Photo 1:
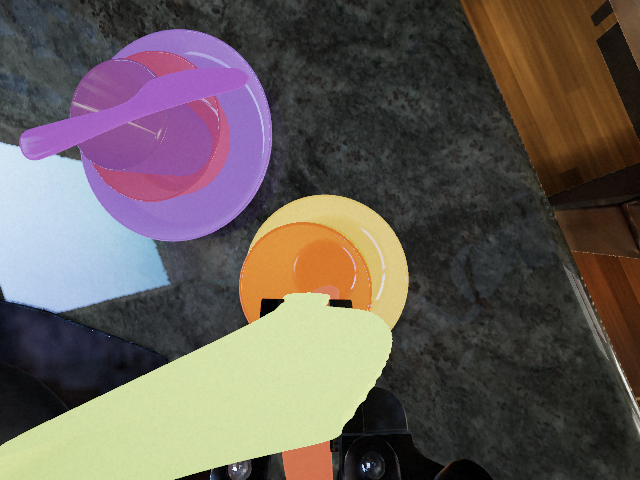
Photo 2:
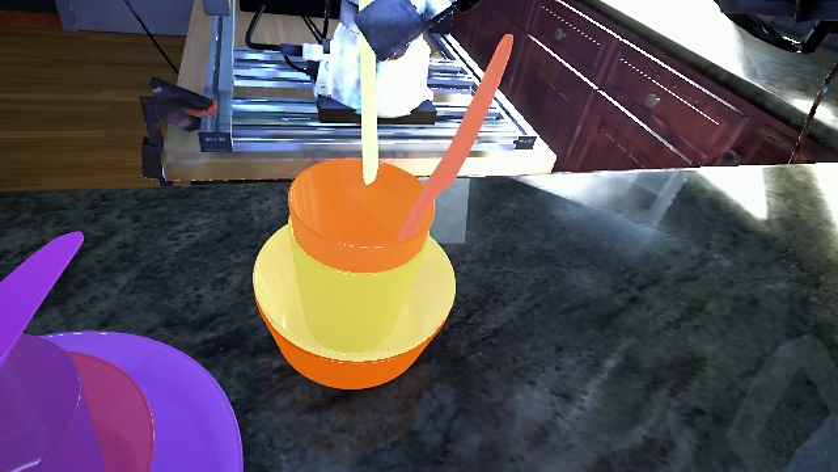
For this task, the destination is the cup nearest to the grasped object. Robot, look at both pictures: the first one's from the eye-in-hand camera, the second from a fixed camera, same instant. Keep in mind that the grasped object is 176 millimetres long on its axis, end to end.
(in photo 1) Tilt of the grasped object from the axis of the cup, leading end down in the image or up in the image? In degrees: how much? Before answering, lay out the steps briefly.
Leading end at (308, 295)
50 mm back along its center line: (305, 300)
If it were straight, that would be at (283, 319)
The difference has a component of 19.5 px up in the image
At about 2.54 px/mm, that's 19.5 / 2.54 = 7.7 mm
Its rear end leans asin(7.7 / 50) = 9° that way, so its leading end points down in the image
Answer: Down, 9 degrees
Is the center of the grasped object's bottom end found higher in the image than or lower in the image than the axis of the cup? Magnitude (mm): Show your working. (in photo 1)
Leading end at (308, 295), cup at (303, 290)
Gap along the axis ≈ 6.9 mm
Pushed straight in, it lands at (311, 293)
Its miss has a component of 2.7 px down in the image
Scale that way ≈ 1.78 px/mm
Offset = 2.7 / 1.78 = 1.5 mm
Answer: Lower, 1.5 mm
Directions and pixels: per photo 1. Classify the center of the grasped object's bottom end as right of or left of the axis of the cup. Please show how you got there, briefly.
Leading end at (308, 295), cup at (303, 290)
Gap along the axis ≈ 6.9 mm
Pushed straight in, it lands at (311, 293)
Its miss has a component of 8.0 px right
Scale that way ≈ 1.75 px/mm
Offset = 8.0 / 1.75 = 4.6 mm
Answer: Right
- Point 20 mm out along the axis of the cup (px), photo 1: (294, 297)
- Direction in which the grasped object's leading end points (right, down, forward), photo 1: [-0.01, 0.13, 0.99]
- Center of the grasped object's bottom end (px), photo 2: (369, 183)
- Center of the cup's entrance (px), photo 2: (363, 198)
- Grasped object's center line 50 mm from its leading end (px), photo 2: (366, 84)
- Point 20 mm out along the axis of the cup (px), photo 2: (367, 165)
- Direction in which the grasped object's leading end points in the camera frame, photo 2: [-0.02, 0.87, 0.50]
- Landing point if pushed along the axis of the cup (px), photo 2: (368, 193)
